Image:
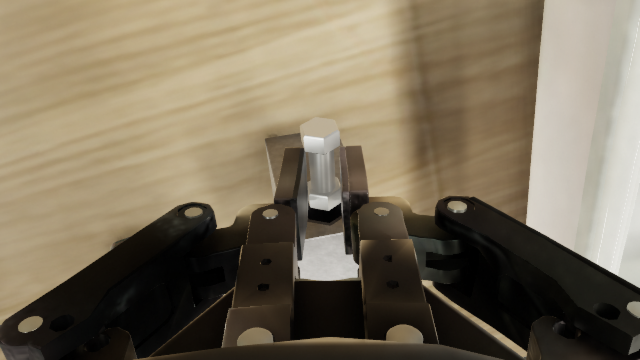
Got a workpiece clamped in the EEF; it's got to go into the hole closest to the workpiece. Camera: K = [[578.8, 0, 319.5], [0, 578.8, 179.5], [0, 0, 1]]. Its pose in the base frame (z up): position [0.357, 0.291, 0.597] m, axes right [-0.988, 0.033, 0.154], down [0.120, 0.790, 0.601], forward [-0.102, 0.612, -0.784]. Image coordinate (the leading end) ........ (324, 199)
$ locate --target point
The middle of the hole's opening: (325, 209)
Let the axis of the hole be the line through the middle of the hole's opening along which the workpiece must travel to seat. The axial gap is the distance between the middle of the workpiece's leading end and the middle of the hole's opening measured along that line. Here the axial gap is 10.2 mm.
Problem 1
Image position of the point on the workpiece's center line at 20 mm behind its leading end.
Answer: (321, 154)
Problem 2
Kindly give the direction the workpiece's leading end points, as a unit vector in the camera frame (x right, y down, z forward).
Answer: [0.06, 0.77, 0.63]
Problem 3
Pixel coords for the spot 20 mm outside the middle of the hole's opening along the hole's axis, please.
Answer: (321, 166)
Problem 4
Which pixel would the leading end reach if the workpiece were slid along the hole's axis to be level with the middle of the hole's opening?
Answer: (326, 221)
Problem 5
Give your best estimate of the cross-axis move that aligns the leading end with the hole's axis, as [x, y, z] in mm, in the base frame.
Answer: [-0.6, 0.0, -6.7]
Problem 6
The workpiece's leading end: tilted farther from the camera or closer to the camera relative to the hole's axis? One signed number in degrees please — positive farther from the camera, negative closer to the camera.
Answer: 1
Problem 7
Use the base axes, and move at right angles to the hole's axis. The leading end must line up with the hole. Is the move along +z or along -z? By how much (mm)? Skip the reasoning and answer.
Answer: 6.7 mm -z
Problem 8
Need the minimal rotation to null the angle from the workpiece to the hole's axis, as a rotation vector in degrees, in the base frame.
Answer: [1, 0, 0]
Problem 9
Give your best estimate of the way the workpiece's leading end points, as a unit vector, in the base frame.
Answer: [-0.03, 1.00, -0.02]
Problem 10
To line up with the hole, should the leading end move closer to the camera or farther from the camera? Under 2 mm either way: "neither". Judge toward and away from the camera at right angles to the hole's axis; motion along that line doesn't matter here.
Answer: Farther
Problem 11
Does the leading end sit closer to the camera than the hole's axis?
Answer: Yes
